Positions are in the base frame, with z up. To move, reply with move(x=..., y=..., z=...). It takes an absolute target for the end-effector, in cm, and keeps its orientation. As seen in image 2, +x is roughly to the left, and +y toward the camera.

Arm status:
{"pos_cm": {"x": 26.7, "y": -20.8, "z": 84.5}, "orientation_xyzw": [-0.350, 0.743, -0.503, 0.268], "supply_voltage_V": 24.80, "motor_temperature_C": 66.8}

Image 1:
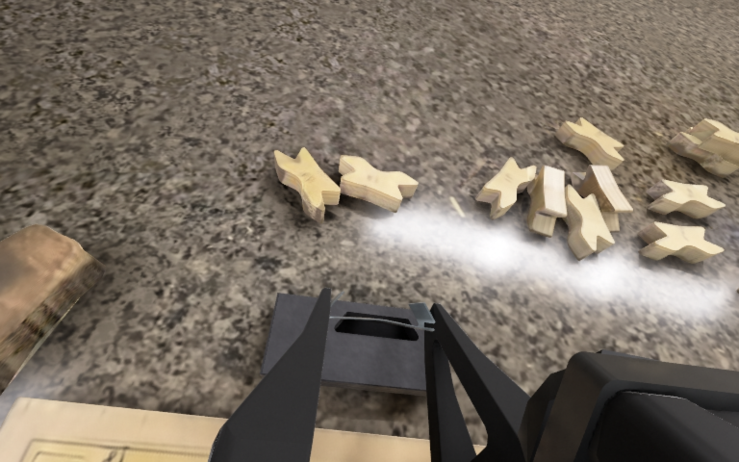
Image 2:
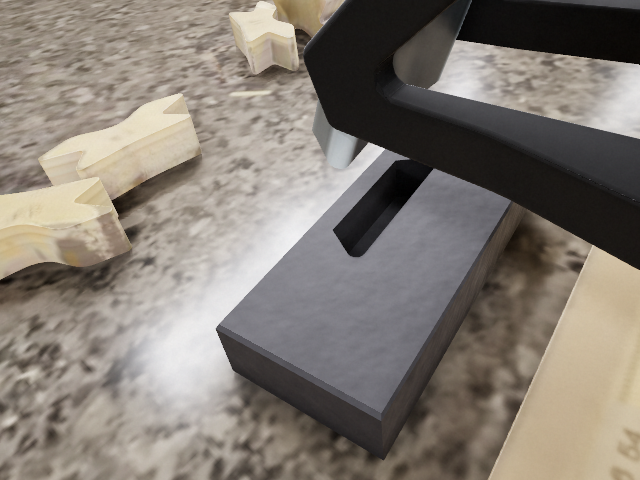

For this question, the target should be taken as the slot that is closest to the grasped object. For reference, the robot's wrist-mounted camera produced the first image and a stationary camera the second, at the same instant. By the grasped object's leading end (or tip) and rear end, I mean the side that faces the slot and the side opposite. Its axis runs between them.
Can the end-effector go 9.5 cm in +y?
move(x=26.7, y=-11.3, z=84.5)
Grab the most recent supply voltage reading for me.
24.80 V
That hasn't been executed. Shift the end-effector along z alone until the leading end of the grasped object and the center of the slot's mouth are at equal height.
move(x=26.7, y=-20.8, z=81.2)
